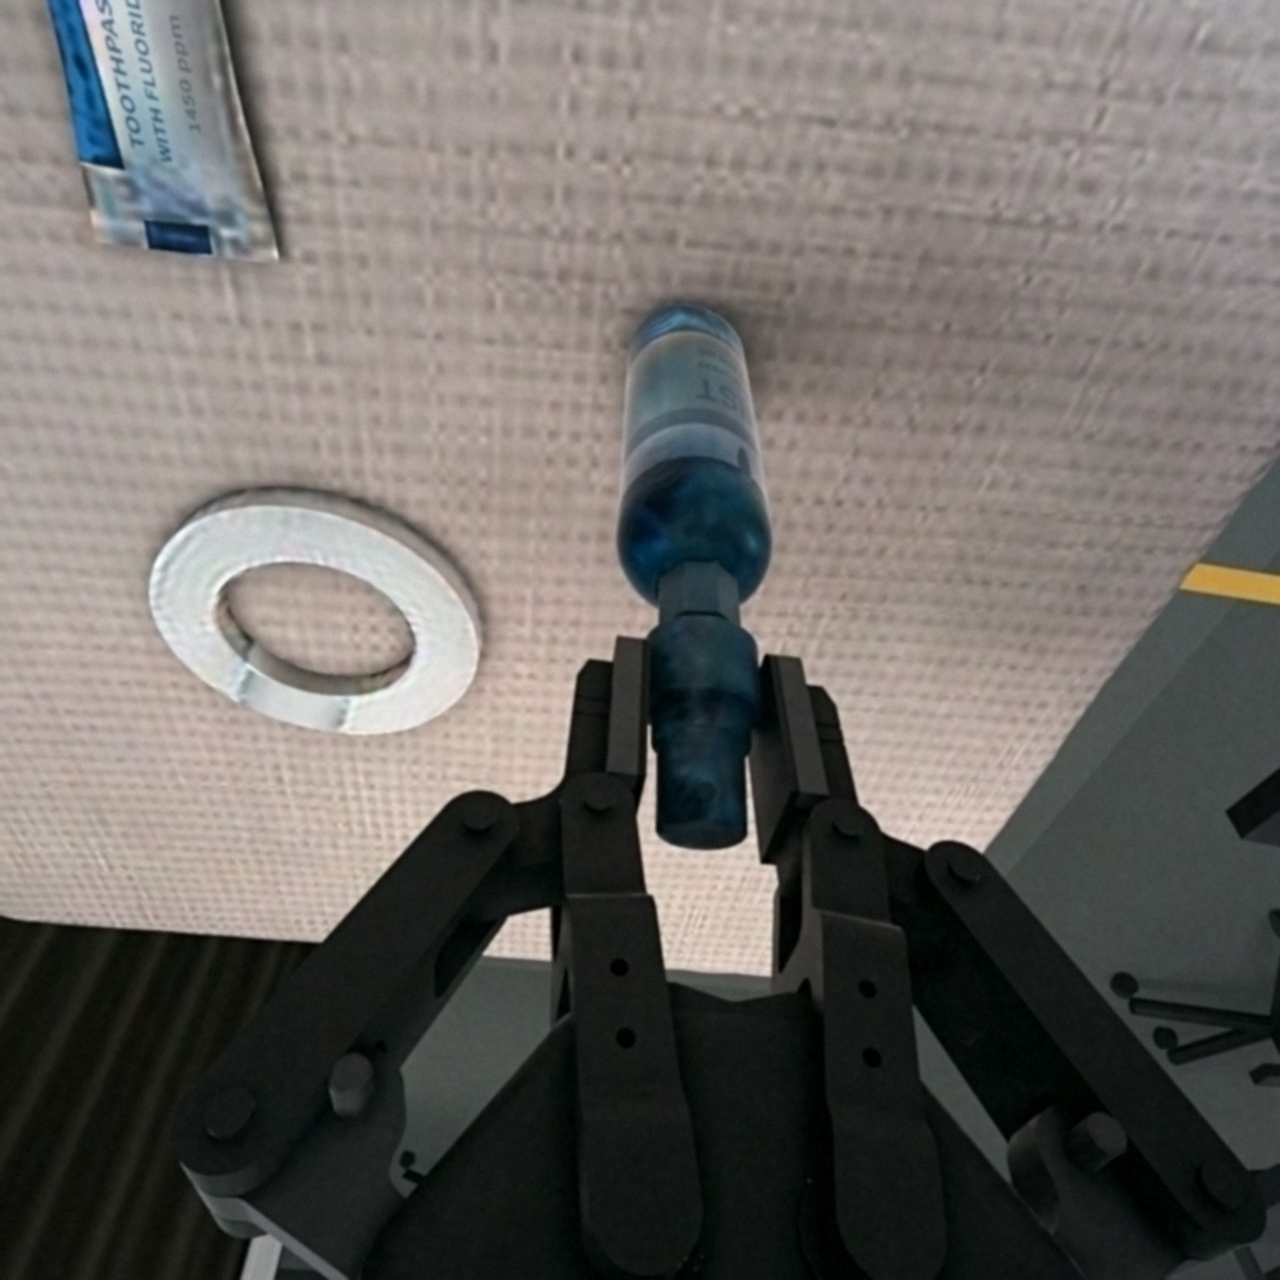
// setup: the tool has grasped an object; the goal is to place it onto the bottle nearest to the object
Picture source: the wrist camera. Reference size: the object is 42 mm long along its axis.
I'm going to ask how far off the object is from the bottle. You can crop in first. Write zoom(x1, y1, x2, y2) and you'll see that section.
zoom(460, 490, 880, 910)
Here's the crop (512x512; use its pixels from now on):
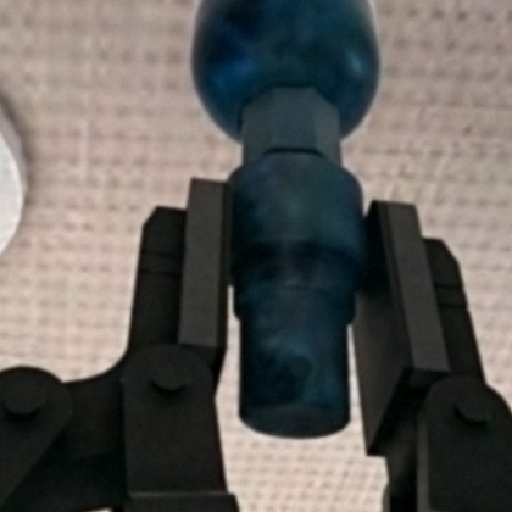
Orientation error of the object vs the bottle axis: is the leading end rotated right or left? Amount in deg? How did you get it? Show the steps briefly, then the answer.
Leading end at (293, 190)
30 mm back along its center line: (289, 349)
If it were straight, that would be at (299, 326)
The difference has a component of 10.7 px left
At about 6.47 px/mm, that's 10.7 / 6.47 = 1.7 mm
Its back end leans asin(1.7 / 30) = 3° that way, so its leading end points right
Answer: Right, 3°
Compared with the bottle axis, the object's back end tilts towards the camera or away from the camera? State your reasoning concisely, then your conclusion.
If it were straight, the object would be seen about 44° from end-on
It's seen about 56° from end-on
Its back end leans 56 - 44 = 12° away from the camera, so its leading end points towards the camera
Answer: Away
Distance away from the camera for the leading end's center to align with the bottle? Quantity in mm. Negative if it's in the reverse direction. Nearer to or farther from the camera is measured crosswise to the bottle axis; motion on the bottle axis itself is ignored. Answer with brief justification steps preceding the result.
Leading end at (293, 190), bottle at (291, 186)
Gap along the axis ≈ 3.6 mm
Pushed straight on, it lands at (292, 176)
Its miss has a component of 9.4 px towards the camera
Scale that way ≈ 4.11 px/mm
Offset = 9.4 / 4.11 = 2.3 mm
Answer: 2.3
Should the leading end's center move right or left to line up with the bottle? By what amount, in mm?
Left, 0.3 mm
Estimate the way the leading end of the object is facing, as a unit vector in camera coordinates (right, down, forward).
[0.06, -0.83, 0.56]
